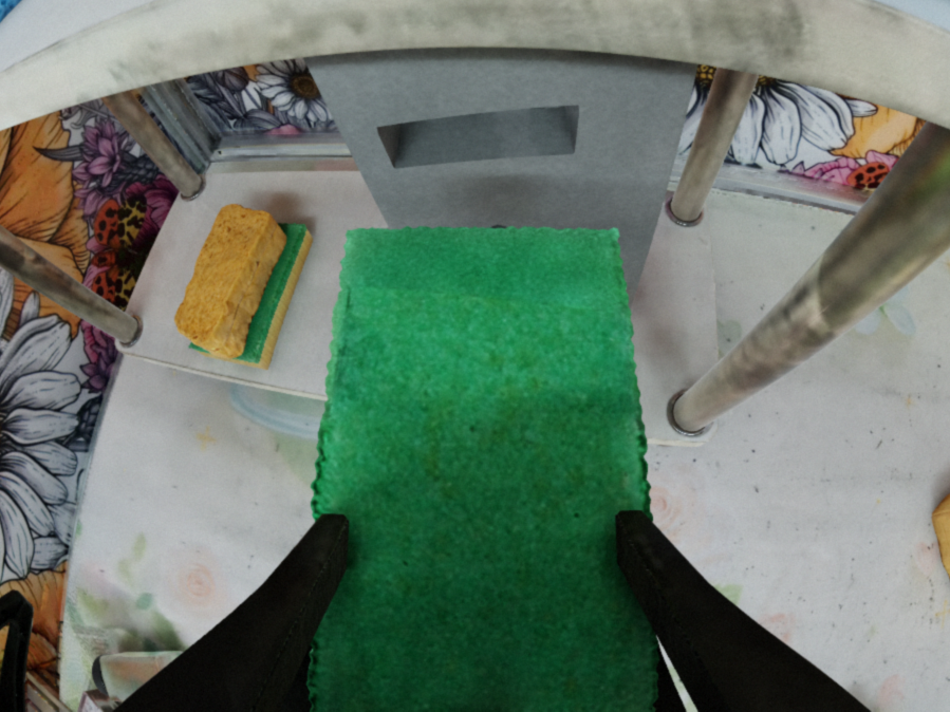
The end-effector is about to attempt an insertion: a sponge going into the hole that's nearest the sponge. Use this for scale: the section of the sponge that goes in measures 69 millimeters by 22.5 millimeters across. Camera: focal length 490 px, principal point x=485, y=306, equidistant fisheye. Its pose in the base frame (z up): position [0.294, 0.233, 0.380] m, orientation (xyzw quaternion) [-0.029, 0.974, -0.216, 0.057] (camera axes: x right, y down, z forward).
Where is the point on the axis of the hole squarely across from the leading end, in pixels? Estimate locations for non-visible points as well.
x=482, y=281

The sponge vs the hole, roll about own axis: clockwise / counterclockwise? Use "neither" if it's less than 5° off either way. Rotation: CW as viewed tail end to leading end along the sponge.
Clockwise

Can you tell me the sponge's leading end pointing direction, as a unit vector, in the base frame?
[0.08, -1.00, -0.04]

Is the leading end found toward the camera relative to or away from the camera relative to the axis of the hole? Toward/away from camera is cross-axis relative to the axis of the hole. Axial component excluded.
Toward

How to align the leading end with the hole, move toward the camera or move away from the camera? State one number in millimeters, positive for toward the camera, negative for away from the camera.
-18.4

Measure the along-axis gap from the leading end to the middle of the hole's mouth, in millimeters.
59.2

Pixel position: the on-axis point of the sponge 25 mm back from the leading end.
x=481, y=335

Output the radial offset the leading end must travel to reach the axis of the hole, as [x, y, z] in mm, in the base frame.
[1.6, 0.2, -18.3]

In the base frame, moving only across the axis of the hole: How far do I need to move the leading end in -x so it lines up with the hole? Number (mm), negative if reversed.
-1.6

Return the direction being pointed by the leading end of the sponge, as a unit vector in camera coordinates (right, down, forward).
[0.00, -0.89, 0.46]

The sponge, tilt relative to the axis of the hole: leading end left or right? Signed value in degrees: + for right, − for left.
1

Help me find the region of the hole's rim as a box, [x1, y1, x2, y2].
[375, 105, 578, 171]

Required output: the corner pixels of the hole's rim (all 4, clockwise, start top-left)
x=375, y=127, x=578, y=105, x=577, y=153, x=394, y=171

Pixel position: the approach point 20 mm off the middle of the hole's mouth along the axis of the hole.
x=480, y=180

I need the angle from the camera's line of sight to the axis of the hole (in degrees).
45

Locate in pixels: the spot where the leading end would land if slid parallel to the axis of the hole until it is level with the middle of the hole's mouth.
x=479, y=101

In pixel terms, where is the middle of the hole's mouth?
x=480, y=138

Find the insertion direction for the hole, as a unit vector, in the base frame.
[0.10, -1.00, 0.00]

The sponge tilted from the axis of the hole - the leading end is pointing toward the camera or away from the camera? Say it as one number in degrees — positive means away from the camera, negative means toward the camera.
2

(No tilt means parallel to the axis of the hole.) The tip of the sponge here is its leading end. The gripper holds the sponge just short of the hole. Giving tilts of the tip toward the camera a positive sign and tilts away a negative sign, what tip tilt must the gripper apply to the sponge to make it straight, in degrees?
+2°

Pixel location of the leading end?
x=481, y=248
